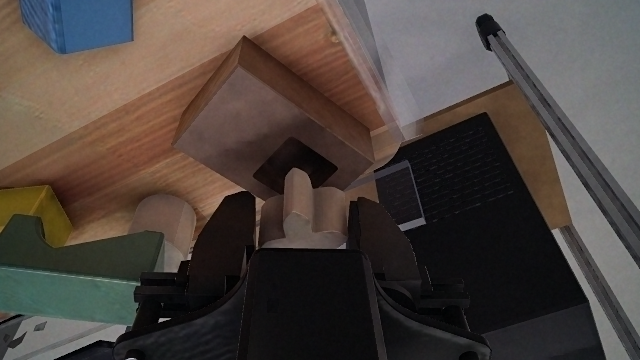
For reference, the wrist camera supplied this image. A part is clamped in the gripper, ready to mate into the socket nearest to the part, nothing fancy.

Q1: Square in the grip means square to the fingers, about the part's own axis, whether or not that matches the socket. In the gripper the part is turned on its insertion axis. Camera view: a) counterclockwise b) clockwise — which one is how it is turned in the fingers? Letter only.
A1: b
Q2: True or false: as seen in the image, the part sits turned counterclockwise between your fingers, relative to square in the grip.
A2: False
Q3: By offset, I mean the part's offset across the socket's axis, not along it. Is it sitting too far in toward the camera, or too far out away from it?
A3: Too far out away from it
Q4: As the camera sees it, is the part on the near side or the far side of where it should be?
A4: the far side
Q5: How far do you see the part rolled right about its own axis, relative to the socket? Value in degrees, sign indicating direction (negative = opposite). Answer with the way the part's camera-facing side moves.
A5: -7
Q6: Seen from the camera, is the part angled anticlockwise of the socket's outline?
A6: Yes
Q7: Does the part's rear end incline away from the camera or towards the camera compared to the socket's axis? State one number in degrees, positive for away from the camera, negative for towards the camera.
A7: 1
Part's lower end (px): [302, 200]
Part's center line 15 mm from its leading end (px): [302, 227]
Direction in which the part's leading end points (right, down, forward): [-0.02, -0.63, 0.78]
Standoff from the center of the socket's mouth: 10.6 mm
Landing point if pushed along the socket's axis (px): [302, 183]
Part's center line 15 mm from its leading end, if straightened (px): [302, 226]
